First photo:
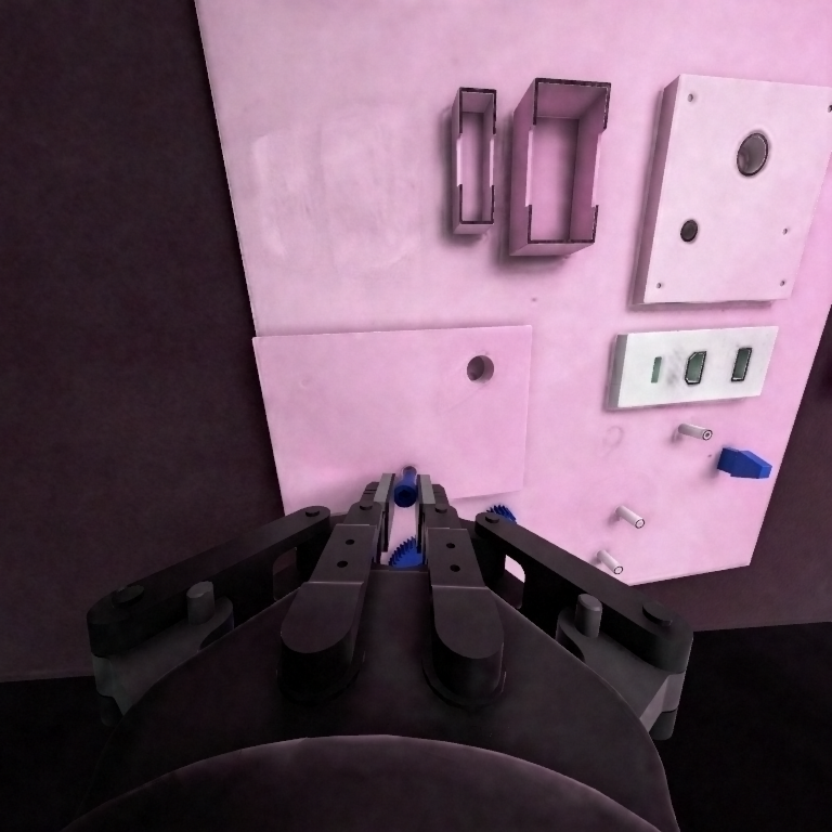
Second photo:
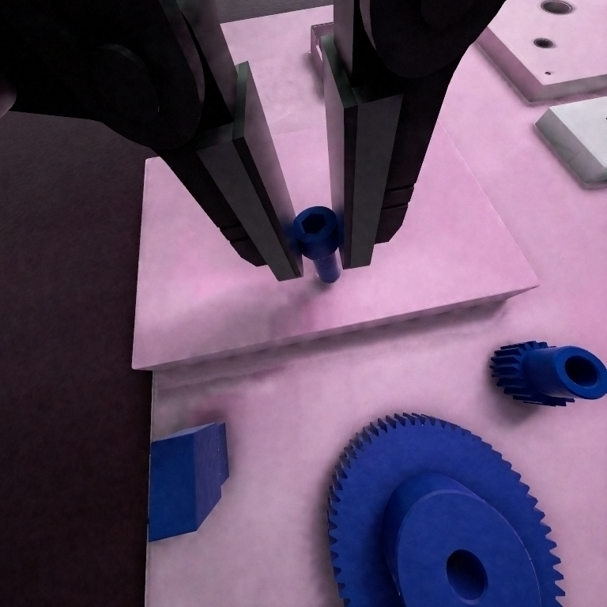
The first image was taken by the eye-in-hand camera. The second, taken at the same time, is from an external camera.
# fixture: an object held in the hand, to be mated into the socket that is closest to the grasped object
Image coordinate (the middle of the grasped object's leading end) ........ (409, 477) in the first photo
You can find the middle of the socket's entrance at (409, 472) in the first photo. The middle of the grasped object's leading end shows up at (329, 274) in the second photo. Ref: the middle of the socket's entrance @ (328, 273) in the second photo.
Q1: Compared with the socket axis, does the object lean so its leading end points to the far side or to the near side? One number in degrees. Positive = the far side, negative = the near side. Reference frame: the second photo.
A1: -1
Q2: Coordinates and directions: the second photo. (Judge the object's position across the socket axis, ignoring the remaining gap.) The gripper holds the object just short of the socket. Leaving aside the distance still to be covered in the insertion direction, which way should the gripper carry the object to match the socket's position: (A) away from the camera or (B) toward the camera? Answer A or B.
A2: A
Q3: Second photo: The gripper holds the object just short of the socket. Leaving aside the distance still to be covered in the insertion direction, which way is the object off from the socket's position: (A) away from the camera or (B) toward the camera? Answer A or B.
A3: B
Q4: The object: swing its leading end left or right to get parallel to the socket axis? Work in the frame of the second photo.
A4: left
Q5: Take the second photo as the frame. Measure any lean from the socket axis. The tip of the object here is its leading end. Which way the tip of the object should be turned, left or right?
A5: It should be turned to the left.
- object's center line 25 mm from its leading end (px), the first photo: (404, 495)
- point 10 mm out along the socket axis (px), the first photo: (411, 480)
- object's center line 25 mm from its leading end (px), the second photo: (314, 227)
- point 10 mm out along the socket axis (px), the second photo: (331, 259)
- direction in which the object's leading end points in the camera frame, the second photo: [0.26, 0.37, 0.89]
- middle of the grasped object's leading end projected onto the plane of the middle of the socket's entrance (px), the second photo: (328, 277)
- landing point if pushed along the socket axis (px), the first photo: (408, 475)
